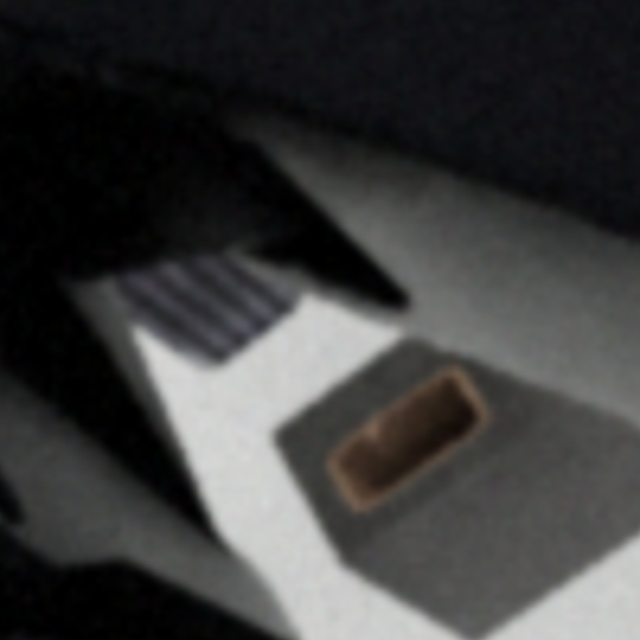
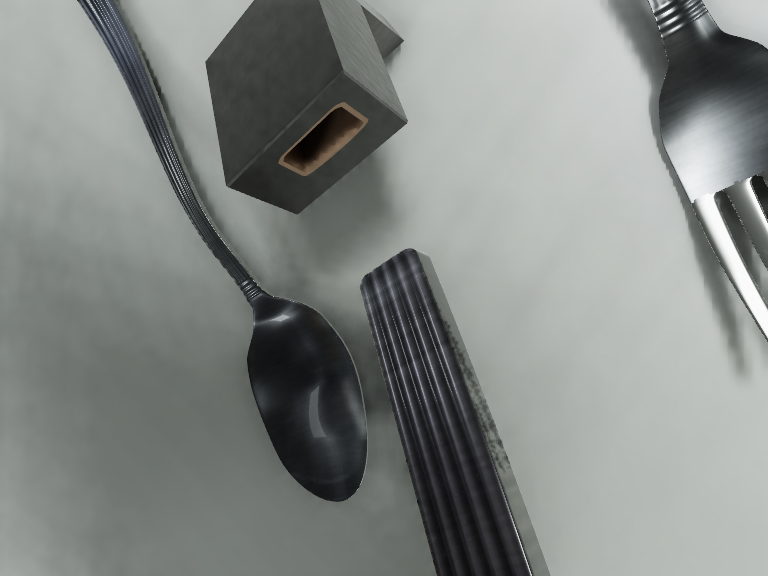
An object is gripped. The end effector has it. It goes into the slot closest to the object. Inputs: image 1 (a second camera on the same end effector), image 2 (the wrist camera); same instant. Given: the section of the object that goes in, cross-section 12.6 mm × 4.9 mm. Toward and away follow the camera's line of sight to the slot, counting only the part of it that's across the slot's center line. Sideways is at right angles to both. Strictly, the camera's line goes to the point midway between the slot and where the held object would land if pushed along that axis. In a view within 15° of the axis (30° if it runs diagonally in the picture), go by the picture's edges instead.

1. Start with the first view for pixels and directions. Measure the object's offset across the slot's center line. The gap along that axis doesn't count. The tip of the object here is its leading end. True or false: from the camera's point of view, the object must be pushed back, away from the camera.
False
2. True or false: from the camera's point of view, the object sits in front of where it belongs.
False
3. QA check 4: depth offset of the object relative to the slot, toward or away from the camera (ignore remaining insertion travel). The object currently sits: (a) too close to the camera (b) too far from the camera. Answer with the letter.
b
